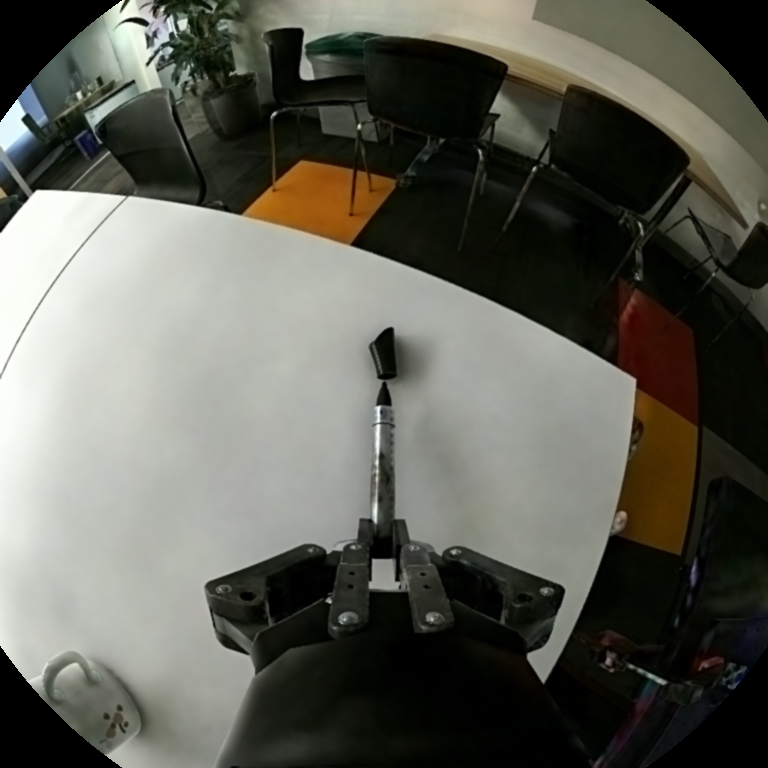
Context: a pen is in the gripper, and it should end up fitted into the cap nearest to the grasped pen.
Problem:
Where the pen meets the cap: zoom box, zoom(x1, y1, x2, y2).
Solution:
zoom(340, 350, 440, 450)
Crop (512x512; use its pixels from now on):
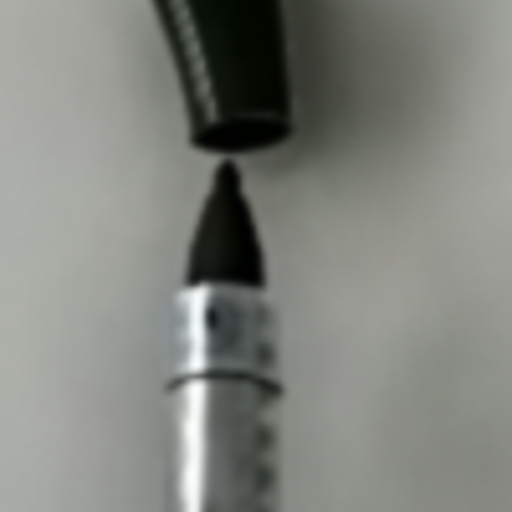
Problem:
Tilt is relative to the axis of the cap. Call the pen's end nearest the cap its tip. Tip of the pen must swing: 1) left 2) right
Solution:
1
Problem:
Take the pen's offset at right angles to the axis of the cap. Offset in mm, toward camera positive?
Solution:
7.1 mm
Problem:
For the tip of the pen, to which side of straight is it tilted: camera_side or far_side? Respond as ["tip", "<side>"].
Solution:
["tip", "far_side"]
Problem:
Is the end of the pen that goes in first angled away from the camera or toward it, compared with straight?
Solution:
away
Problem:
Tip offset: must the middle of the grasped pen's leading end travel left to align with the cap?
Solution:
No
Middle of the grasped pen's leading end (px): (226, 160)
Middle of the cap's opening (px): (243, 134)
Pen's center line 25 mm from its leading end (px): (224, 319)
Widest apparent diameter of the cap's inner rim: 94 px
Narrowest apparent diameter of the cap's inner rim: 33 px
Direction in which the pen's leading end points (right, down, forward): [0.01, -0.85, 0.53]
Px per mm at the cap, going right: 6.9
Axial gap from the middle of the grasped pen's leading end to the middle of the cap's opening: 6.2 mm
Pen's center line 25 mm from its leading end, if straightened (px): (246, 333)
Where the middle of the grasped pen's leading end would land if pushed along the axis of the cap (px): (221, 119)
